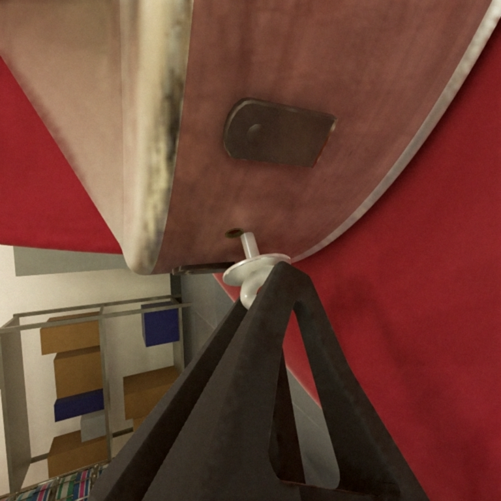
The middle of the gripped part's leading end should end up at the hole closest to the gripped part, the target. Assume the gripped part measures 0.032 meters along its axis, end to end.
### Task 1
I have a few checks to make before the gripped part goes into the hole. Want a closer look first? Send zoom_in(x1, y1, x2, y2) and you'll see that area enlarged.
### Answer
zoom_in(200, 210, 300, 310)
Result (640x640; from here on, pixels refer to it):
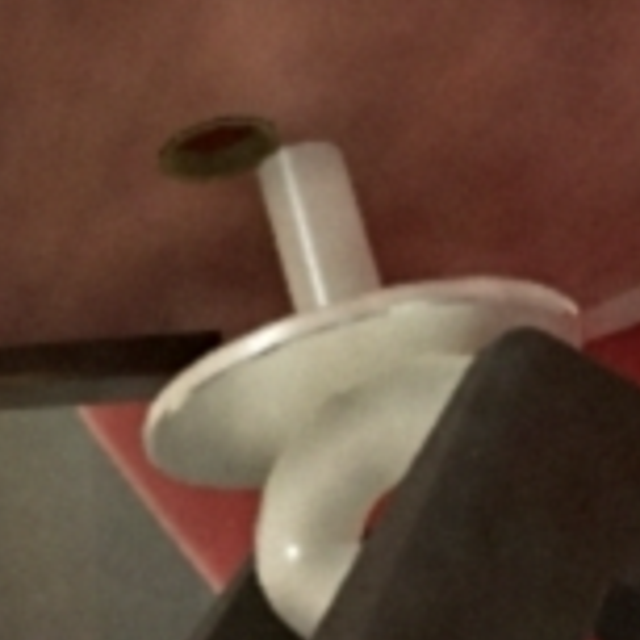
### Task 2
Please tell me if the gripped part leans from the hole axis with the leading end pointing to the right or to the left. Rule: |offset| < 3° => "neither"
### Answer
neither
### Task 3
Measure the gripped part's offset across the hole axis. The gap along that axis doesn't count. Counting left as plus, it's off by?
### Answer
-4.7 mm
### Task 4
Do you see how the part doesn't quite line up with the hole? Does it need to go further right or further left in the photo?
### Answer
It needs to go further left.
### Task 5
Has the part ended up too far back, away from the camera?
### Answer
Yes
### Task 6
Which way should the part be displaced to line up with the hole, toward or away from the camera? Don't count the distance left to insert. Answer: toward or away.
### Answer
toward
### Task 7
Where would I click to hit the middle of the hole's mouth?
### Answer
(220, 153)
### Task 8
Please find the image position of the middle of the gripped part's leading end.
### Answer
(299, 164)
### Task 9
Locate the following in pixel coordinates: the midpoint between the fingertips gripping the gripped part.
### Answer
(476, 466)
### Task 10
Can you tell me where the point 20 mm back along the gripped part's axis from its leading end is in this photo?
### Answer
(383, 453)
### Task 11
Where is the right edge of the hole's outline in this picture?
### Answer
(268, 140)
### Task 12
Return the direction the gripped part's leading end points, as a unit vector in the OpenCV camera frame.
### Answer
[-0.25, -0.88, 0.40]
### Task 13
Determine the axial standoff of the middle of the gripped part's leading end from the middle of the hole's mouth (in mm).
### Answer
1.5 mm
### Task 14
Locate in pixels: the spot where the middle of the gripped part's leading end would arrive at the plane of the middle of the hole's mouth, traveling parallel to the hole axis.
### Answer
(294, 144)
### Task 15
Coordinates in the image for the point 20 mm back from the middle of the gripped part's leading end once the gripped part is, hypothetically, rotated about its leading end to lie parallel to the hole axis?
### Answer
(381, 455)
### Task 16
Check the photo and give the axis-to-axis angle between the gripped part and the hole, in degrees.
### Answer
1°
